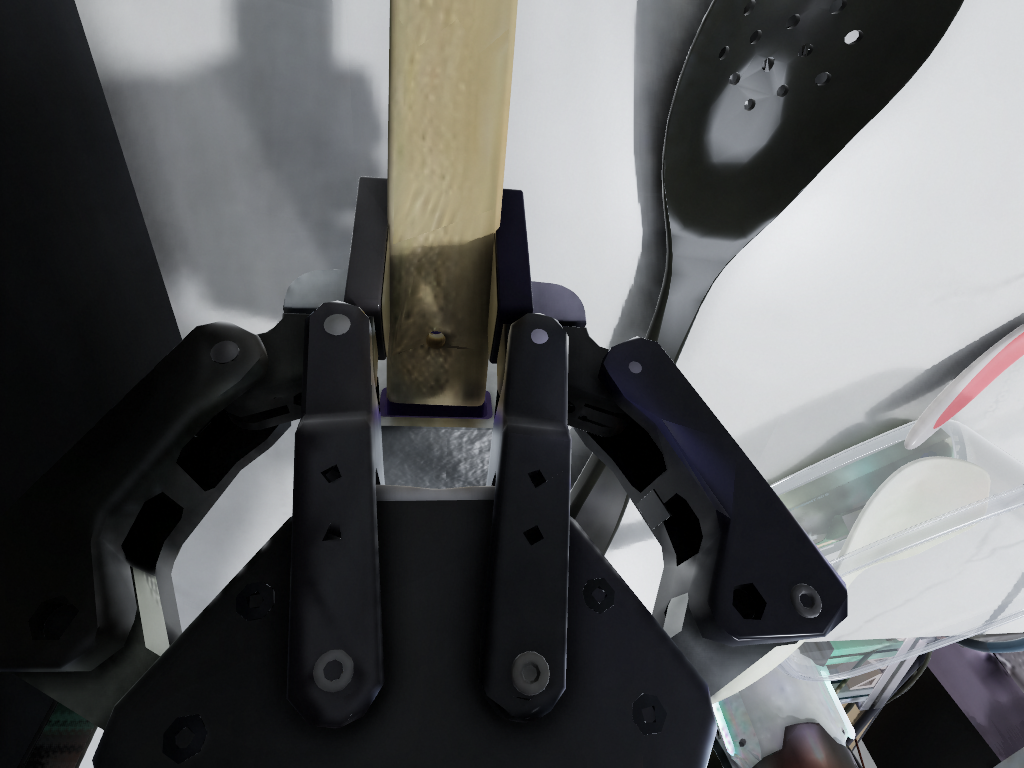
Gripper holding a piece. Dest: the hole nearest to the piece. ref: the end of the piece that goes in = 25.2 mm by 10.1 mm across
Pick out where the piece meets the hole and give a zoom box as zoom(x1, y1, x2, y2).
zoom(170, 0, 740, 570)
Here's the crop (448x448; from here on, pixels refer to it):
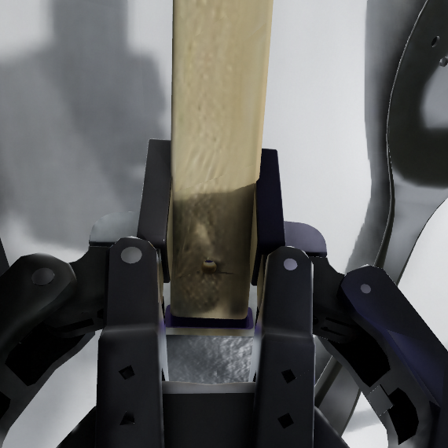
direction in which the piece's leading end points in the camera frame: [-0.11, 0.89, 0.45]
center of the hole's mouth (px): [209, 316]
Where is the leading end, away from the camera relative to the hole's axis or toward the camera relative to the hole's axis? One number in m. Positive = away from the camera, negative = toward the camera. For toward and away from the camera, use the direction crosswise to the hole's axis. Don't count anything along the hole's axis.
0.0004
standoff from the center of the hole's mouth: 0.0012 m
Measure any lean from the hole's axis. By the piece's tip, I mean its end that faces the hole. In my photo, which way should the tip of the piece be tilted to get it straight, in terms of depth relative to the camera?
Away from the camera
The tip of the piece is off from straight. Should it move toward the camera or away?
away
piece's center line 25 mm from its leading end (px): [213, 242]
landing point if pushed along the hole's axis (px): [209, 315]
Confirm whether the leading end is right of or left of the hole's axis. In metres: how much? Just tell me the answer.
left, 0.0001 m
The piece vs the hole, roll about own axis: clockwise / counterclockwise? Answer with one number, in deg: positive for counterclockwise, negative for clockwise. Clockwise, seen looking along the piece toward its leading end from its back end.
0
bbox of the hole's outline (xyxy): [167, 305, 250, 328]
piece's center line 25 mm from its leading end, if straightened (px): [212, 247]
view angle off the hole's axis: 52°
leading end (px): [209, 312]
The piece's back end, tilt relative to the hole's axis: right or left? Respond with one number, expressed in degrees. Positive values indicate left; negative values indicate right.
0
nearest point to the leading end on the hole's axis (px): [209, 313]
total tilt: 8°
